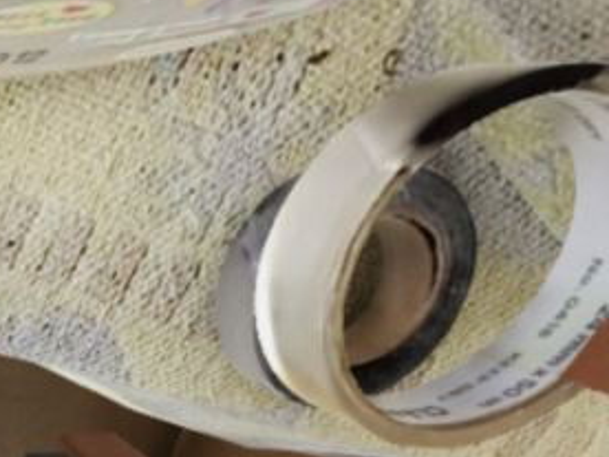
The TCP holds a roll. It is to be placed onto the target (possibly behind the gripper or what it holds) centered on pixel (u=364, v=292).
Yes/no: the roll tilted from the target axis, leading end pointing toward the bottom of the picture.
no

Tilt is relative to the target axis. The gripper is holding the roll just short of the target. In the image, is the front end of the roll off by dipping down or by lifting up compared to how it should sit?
up

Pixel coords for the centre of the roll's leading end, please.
(422, 253)

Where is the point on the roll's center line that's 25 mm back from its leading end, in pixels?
(501, 269)

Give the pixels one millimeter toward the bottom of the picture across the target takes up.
3.7

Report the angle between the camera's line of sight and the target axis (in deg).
41°

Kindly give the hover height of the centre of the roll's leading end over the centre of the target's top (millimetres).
12 mm

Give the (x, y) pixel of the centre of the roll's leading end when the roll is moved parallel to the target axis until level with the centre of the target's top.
(388, 248)
